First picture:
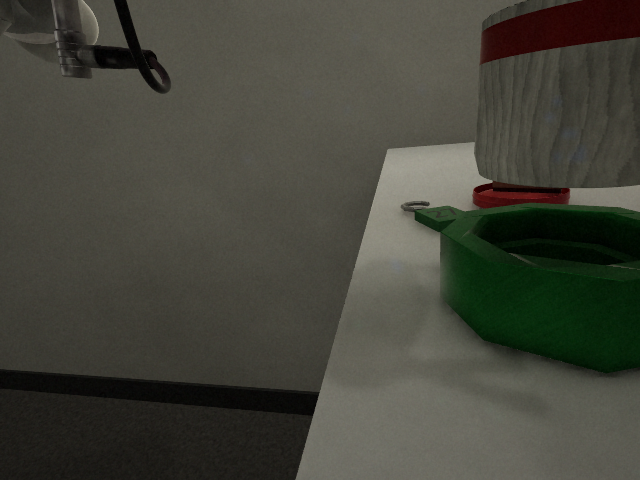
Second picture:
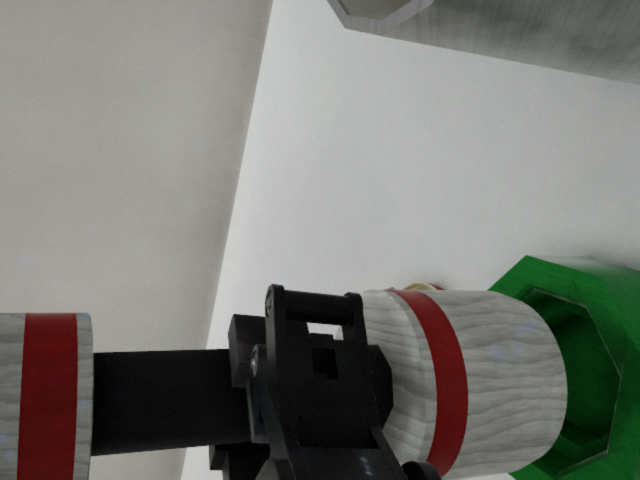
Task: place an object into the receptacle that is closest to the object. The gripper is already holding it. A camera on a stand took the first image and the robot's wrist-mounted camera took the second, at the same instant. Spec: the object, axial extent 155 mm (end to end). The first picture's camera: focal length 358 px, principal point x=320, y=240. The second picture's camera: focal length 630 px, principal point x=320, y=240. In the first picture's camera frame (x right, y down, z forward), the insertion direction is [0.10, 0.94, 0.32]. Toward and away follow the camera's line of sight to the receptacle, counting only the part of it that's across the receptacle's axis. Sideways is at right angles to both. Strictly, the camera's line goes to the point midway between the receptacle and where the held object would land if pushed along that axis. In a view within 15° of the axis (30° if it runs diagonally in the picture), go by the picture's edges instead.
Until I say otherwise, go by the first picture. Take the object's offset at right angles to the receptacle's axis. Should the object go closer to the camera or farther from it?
Farther
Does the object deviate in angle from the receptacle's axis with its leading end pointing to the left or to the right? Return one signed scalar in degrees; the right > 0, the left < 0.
-1
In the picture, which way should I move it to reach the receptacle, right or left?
right
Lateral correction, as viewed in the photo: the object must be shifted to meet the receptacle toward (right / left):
Right
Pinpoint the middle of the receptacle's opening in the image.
x=563, y=230
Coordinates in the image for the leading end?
x=561, y=172
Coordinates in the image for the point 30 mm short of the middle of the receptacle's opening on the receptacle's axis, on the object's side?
x=575, y=142
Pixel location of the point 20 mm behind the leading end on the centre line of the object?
x=571, y=106
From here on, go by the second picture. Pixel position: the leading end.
x=506, y=378
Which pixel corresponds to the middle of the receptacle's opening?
x=541, y=378
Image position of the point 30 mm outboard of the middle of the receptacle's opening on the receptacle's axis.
x=466, y=384
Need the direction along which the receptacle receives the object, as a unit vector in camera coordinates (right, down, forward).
[0.91, 0.03, 0.42]
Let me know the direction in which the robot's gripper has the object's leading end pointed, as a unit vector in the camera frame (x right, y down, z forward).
[0.91, 0.04, 0.41]
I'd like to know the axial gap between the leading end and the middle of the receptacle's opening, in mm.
21.5
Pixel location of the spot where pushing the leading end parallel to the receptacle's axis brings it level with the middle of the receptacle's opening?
x=559, y=373
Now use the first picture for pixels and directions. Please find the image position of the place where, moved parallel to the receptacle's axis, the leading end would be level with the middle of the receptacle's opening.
x=554, y=236
